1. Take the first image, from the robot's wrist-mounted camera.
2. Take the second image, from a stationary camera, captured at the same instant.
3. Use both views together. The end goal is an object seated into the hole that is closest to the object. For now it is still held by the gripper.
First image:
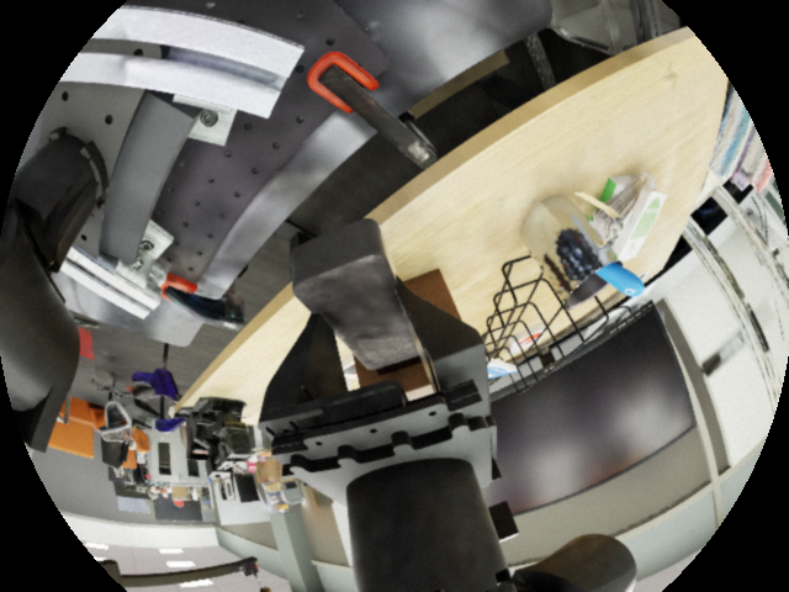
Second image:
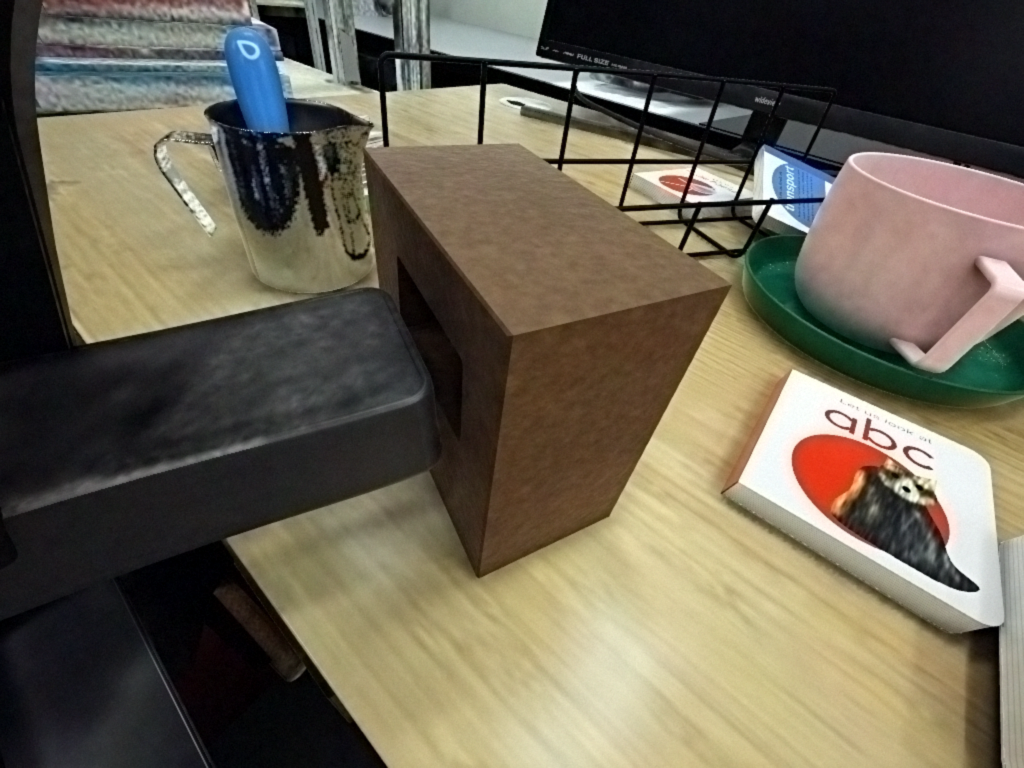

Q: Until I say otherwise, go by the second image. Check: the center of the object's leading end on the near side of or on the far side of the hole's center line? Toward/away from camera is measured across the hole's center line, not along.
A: near side

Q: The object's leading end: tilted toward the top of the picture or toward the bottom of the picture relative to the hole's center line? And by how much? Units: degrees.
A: 1 degree up

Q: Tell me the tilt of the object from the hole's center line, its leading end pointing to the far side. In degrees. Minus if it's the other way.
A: -4
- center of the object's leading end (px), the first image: (394, 347)
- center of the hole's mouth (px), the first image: (403, 350)
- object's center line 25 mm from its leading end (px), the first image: (386, 335)
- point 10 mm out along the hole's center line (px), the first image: (400, 347)
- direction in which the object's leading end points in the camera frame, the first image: [0.24, 0.54, 0.81]
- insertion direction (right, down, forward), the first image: [0.26, 0.48, 0.84]
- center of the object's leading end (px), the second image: (418, 368)
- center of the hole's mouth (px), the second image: (425, 342)
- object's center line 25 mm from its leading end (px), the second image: (328, 392)
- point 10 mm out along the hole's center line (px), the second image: (392, 350)
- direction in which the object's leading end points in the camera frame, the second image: [0.90, -0.27, 0.34]
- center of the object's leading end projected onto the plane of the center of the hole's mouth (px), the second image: (433, 364)
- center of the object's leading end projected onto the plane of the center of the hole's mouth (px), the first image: (395, 349)
